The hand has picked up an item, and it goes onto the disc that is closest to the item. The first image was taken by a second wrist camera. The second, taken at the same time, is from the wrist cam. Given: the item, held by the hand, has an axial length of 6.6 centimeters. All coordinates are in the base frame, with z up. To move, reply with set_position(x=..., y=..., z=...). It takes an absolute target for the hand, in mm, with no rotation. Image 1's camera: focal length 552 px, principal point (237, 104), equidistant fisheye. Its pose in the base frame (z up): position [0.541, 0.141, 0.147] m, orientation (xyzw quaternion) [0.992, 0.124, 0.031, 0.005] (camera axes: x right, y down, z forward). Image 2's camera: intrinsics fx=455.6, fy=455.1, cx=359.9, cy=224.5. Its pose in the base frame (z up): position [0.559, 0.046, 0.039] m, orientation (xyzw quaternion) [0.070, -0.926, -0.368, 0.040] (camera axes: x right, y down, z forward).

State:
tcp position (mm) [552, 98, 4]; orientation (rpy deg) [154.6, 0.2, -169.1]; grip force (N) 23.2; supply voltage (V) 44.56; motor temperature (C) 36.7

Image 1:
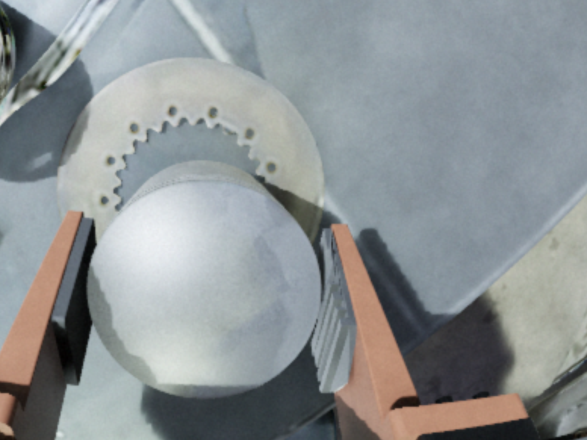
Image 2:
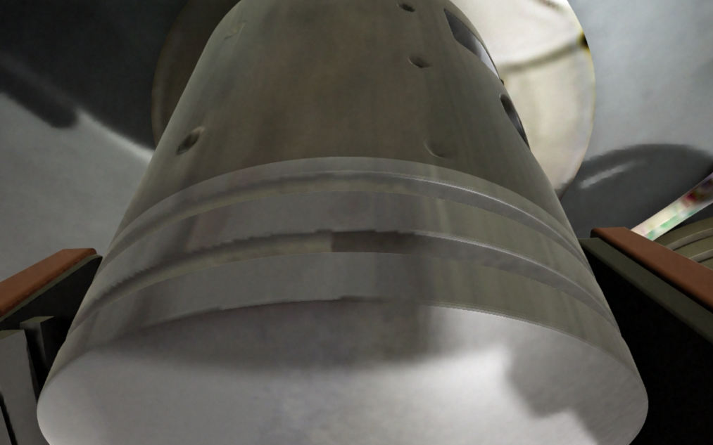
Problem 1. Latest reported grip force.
23.2 N
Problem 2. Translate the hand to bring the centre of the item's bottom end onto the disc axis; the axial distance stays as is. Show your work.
Now at [552, 98, 4]
Move by [-8, 14, 0]
x: 552 - 8 = 544
y: 98 + 14 = 112
z: 4 + 0 = 4
Answer: set_position(x=544, y=112, z=4)
